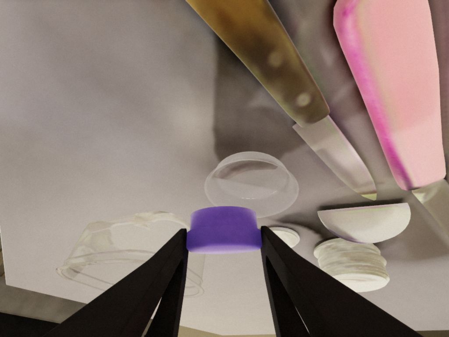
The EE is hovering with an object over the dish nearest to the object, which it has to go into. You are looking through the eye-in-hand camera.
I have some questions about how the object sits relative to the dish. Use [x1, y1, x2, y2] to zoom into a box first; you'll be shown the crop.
[160, 70, 400, 310]
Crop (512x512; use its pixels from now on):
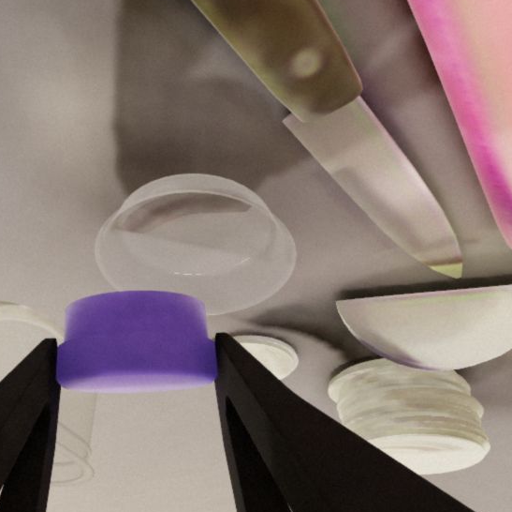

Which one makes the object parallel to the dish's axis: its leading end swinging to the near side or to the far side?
Far side

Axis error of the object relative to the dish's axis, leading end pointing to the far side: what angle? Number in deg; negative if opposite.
-17

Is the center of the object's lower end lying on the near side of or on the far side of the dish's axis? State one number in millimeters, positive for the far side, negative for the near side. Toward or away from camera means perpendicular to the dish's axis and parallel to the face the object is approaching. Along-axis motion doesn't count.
-2.2

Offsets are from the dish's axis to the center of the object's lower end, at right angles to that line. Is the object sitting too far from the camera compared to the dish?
No

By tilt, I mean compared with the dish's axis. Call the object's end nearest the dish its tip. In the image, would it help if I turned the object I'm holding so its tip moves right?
Yes
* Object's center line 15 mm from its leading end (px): (136, 369)
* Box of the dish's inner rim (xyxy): [100, 193, 289, 312]
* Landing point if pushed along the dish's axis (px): (142, 252)
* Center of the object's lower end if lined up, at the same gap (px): (190, 320)
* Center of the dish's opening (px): (192, 261)
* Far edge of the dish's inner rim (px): (185, 311)
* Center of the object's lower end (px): (135, 310)
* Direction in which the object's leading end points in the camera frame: [-0.03, -0.89, 0.46]
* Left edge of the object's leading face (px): (66, 313)
